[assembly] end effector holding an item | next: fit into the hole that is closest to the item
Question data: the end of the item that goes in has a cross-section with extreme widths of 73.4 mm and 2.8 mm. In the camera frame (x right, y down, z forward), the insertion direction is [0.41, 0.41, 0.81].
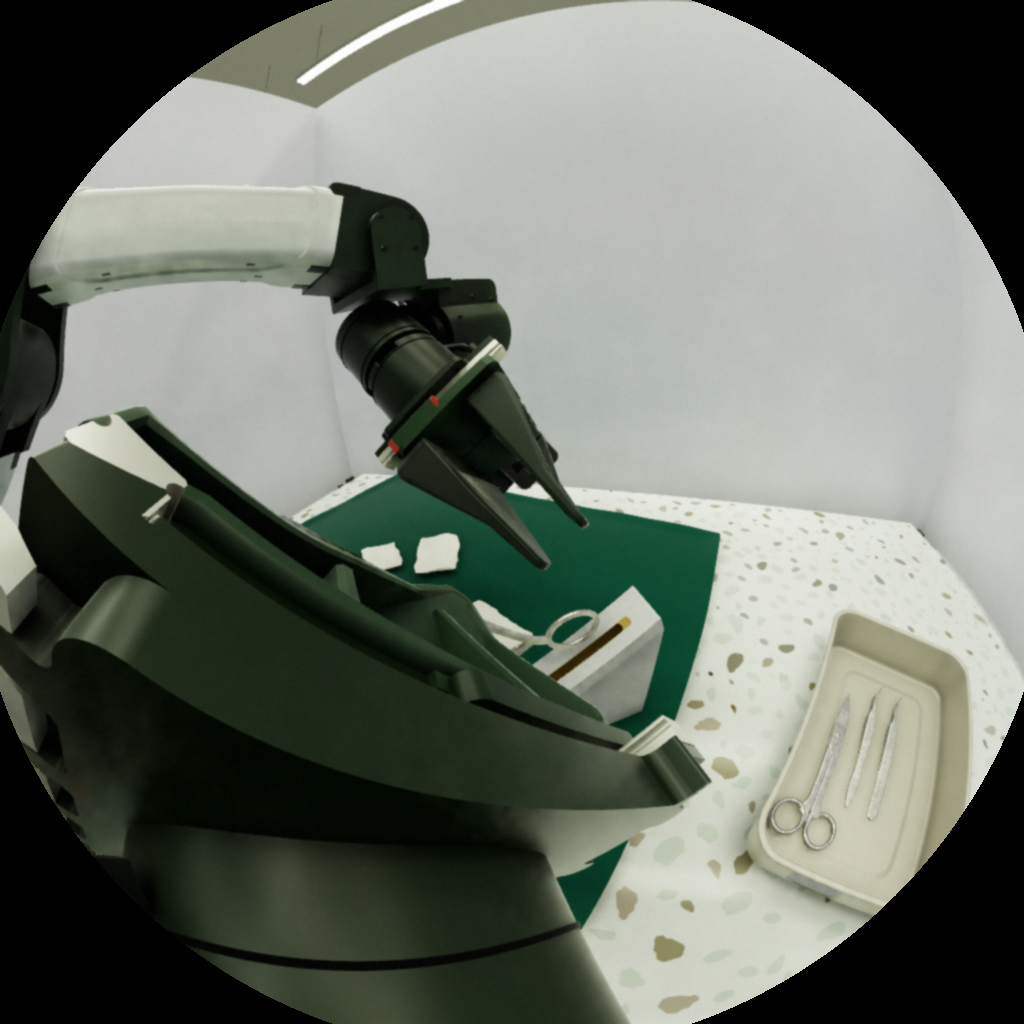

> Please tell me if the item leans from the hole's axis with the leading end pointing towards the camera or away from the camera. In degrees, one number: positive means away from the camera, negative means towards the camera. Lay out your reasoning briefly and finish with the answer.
Leading end at (549, 668)
20 mm back along its center line: (527, 658)
If it were straight, that would be at (535, 666)
The difference has a component of 9.5 px away from the camera
At about 2.06 px/mm, that's 9.5 / 2.06 = 4.6 mm
Its tail end leans asin(4.6 / 20) = 13° that way, so its leading end points towards the camera
Answer: -13
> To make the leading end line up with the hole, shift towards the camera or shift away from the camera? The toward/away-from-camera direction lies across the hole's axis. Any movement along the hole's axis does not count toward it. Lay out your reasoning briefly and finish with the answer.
Leading end at (549, 668), hole at (561, 672)
Gap along the axis ≈ 1.9 mm
Pushed straight in, it lands at (550, 668)
Its miss has a component of 10.6 px away from the camera
Scale that way ≈ 1.91 px/mm
Offset = 10.6 / 1.91 = 5.5 mm
Answer: towards
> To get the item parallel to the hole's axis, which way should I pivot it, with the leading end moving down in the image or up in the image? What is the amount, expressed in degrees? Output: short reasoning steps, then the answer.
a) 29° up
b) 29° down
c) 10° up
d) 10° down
Leading end at (549, 668)
20 mm back along its center line: (527, 658)
If it were straight, that would be at (535, 666)
The difference has a component of 7.3 px up in the image
At about 2.16 px/mm, that's 7.3 / 2.16 = 3.4 mm
Its tail end leans asin(3.4 / 20) = 10° that way, so its leading end points down in the image
Answer: c
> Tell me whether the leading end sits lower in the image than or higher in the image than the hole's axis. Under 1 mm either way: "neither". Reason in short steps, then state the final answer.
Leading end at (549, 668), hole at (561, 672)
Gap along the axis ≈ 1.9 mm
Pushed straight in, it lands at (550, 668)
Its miss has a component of 3.1 px up in the image
Scale that way ≈ 1.96 px/mm
Offset = 3.1 / 1.96 = 1.6 mm
Answer: higher
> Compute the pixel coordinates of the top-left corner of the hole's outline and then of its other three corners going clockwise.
(501, 708), (618, 622), (624, 629), (505, 715)
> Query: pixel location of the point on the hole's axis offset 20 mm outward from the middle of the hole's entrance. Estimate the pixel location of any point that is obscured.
(547, 671)
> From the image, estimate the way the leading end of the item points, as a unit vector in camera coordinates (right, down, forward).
[0.58, 0.53, 0.61]
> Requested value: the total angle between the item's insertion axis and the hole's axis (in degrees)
17°
